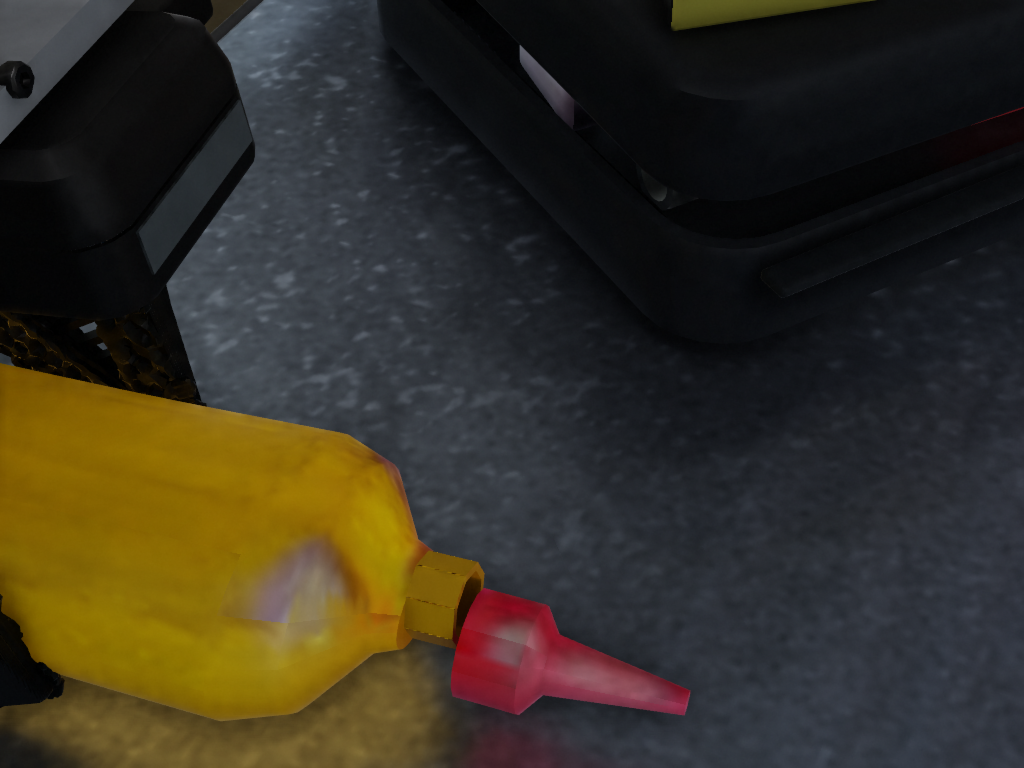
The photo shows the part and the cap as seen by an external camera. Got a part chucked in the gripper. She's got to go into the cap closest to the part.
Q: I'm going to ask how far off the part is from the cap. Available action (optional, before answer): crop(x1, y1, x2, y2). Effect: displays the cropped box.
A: crop(210, 458, 520, 768)
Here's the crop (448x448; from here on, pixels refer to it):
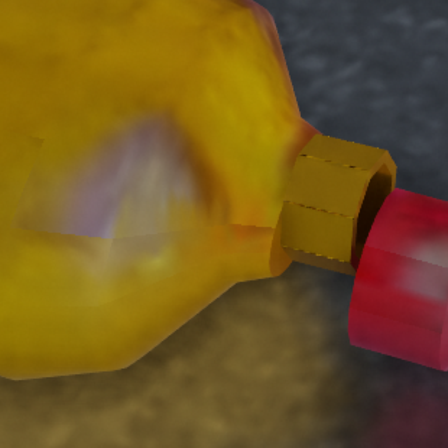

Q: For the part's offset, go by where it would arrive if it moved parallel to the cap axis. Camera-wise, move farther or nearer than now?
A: Farther

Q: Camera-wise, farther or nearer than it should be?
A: Nearer

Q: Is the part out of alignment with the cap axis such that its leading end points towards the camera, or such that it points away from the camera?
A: Towards

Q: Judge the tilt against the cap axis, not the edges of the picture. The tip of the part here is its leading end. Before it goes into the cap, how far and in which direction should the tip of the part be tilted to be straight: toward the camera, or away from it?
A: 2° away from the camera

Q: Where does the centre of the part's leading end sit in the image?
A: (374, 214)

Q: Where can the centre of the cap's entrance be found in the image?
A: (378, 267)

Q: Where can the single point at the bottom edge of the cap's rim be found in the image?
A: (358, 336)

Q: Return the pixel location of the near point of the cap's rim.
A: (361, 263)

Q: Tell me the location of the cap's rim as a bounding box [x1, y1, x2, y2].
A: [353, 198, 403, 335]

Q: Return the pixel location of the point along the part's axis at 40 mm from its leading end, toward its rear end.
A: (73, 140)

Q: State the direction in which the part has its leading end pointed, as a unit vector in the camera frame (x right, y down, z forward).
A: [0.94, 0.19, -0.28]

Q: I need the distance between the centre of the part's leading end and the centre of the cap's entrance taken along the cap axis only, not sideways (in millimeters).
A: 1.6 mm

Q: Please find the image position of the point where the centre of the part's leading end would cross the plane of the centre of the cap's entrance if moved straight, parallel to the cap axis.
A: (386, 217)

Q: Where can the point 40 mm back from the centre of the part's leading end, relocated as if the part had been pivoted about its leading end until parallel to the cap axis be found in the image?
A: (71, 129)

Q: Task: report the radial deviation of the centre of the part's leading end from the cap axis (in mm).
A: 6.4 mm
